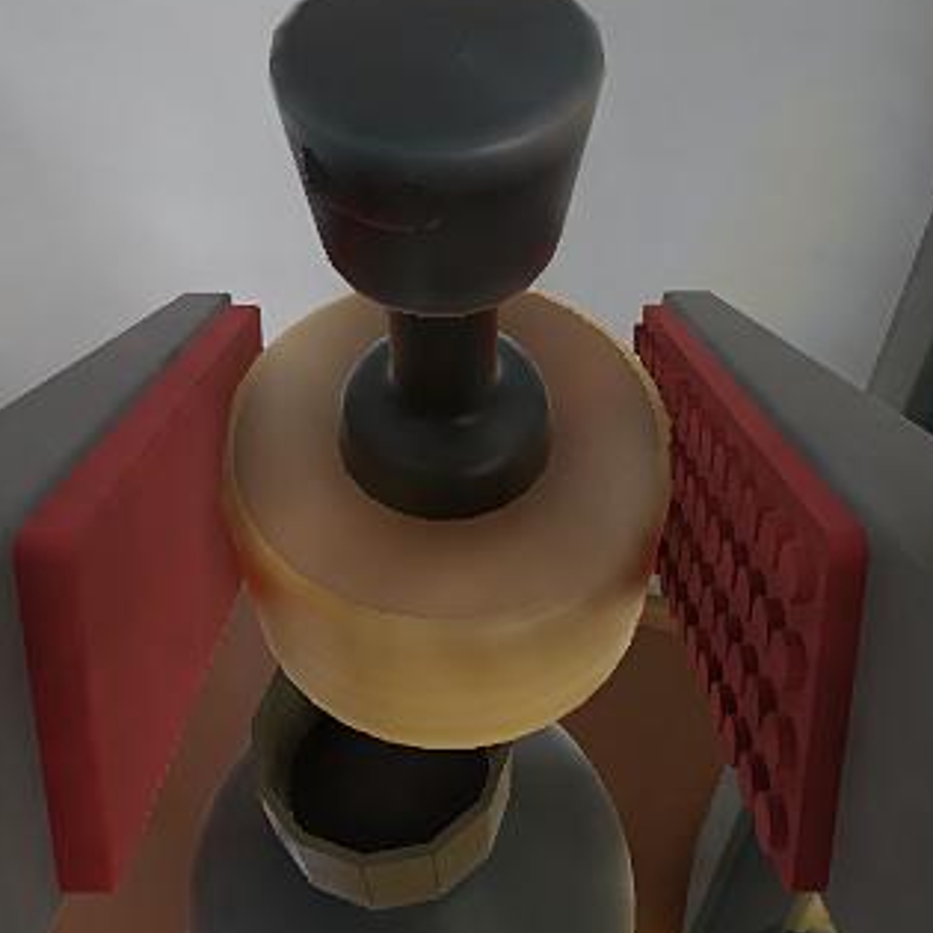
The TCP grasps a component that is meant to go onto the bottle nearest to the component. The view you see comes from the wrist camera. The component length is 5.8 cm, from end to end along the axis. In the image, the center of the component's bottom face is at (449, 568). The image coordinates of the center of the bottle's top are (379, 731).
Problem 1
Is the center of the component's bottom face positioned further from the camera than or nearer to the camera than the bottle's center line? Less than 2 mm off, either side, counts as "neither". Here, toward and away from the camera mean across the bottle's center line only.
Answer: neither
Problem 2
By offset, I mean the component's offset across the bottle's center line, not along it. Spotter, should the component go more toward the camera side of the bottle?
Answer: Yes
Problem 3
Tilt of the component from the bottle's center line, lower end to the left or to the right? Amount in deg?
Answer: left, 0.8°
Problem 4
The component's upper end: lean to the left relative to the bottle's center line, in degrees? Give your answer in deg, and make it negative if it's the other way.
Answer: -0.8
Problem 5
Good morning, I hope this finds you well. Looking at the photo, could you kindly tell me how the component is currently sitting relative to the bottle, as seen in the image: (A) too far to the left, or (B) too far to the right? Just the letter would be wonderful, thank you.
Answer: B
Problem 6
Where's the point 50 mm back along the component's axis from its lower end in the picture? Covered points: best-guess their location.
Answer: (439, 152)
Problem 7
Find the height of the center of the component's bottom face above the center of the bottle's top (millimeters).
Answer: 35.1 mm
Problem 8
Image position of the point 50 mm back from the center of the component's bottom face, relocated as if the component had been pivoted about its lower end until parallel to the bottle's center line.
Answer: (427, 155)
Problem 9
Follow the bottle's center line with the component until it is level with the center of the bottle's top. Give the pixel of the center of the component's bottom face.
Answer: (456, 713)
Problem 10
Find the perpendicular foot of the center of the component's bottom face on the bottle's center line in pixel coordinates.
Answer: (351, 590)
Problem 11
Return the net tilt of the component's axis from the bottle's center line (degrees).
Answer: 0.8°
